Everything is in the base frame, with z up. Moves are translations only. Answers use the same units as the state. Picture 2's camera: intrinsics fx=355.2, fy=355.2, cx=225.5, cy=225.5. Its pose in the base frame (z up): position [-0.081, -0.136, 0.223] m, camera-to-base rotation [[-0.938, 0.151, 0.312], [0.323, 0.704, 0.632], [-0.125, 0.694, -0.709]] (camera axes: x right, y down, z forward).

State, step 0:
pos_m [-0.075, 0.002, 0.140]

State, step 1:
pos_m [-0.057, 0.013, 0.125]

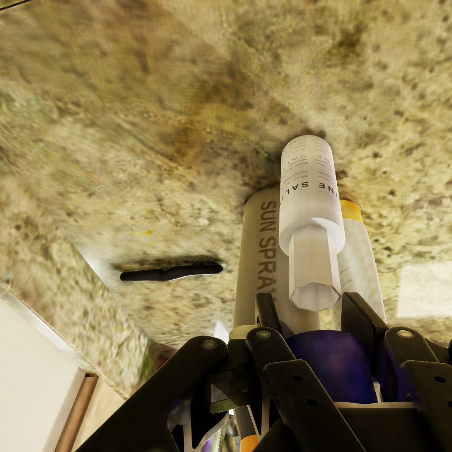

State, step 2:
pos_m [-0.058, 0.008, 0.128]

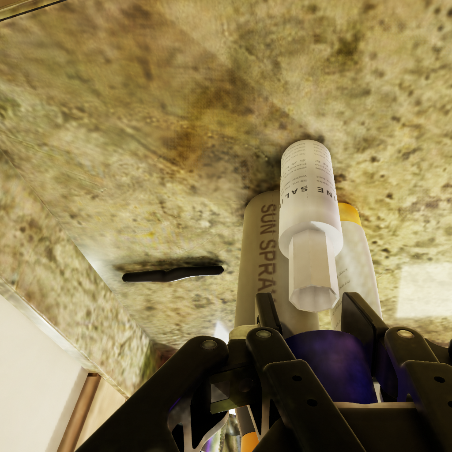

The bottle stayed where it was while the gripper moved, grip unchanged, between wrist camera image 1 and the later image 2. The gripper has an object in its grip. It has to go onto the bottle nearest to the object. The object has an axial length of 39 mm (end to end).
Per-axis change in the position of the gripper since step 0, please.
[0.017, 0.006, -0.012]
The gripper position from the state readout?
[-0.058, 0.008, 0.128]
